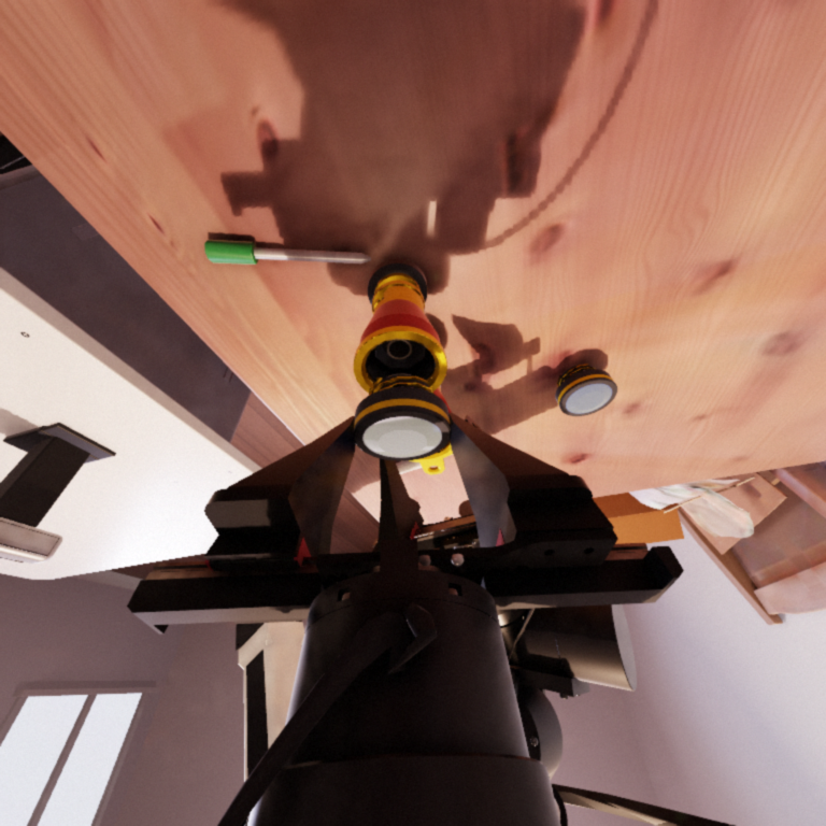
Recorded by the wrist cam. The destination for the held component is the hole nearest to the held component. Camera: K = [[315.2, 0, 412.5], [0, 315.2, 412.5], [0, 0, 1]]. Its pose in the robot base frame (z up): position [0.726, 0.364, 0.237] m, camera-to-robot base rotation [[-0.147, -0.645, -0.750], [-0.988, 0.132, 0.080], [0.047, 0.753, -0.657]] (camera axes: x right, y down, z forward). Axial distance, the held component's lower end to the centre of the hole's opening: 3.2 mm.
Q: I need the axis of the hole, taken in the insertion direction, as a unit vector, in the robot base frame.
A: [0.00, 0.00, -1.00]

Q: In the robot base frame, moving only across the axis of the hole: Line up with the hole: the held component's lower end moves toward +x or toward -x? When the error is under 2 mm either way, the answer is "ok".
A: +x

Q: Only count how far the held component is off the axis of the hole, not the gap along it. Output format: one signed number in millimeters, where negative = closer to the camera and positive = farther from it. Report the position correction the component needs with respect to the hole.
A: -11.5

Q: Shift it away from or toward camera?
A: Toward

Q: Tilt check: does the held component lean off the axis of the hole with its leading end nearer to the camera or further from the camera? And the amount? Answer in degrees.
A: 5° nearer

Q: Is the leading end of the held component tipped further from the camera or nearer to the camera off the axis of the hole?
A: Nearer

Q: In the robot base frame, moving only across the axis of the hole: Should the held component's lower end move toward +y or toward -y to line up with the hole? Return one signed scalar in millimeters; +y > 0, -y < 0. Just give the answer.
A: -1.7

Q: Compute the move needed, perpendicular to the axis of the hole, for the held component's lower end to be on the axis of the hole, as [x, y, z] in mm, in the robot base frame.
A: [11.3, -1.7, 0.0]

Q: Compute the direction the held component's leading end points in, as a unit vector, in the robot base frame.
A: [0.09, -0.02, -1.00]

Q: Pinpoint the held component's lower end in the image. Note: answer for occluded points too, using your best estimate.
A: (401, 388)

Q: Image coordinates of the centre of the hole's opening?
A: (400, 370)

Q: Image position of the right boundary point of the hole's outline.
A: (438, 369)

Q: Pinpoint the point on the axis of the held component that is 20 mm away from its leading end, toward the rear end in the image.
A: (402, 416)

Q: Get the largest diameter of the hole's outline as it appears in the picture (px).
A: 76

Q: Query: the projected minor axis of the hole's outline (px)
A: 57

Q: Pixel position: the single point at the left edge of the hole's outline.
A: (362, 371)

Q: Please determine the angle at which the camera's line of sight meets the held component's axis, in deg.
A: 50

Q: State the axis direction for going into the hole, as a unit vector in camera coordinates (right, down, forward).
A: [-0.05, -0.75, 0.66]

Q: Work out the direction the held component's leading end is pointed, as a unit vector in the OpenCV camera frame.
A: [-0.04, -0.81, 0.58]

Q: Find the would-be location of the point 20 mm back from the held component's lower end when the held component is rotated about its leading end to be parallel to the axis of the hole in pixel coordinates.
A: (402, 414)

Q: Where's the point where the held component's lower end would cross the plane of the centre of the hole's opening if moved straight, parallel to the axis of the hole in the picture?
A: (401, 385)
